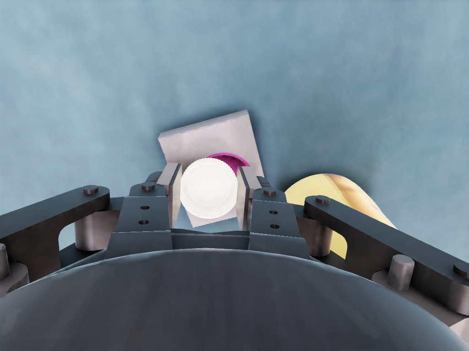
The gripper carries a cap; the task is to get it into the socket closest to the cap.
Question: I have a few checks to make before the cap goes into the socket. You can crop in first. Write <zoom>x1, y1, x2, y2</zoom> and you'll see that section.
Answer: <zoom>120, 100, 280, 260</zoom>
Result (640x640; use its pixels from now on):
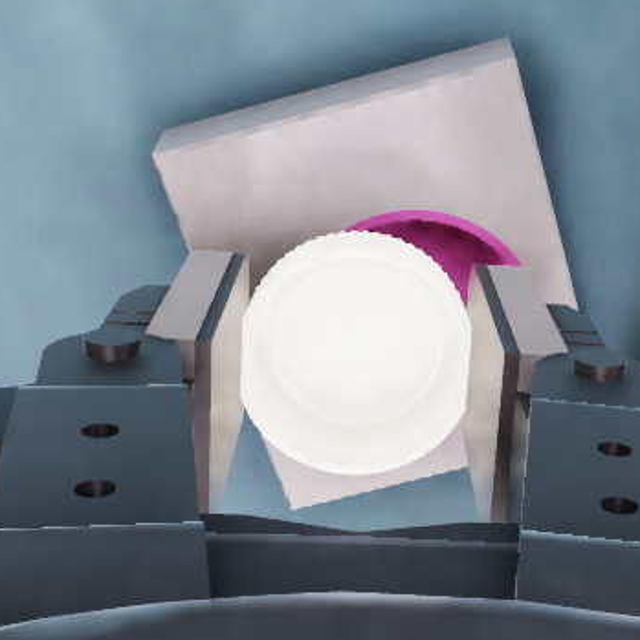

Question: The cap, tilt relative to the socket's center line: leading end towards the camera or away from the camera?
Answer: away

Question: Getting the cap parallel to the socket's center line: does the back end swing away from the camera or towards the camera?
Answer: away

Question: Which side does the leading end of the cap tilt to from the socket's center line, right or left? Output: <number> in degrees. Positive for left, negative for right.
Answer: 1

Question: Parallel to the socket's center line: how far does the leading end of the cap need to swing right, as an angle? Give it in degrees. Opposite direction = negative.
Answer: 1

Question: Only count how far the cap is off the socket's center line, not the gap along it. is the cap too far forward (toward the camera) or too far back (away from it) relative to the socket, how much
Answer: too far forward, 1.7 mm

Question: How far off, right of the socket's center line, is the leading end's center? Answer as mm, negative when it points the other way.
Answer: -7.7

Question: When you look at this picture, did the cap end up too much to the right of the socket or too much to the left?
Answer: left
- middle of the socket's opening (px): [415, 324]
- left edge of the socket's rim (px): [302, 322]
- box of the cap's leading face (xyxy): [245, 229, 467, 438]
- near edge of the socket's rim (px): [417, 220]
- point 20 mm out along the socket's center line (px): [417, 397]
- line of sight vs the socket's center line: 27°
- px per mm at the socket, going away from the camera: 6.5
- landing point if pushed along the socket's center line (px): [358, 312]
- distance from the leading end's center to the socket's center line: 7.9 mm
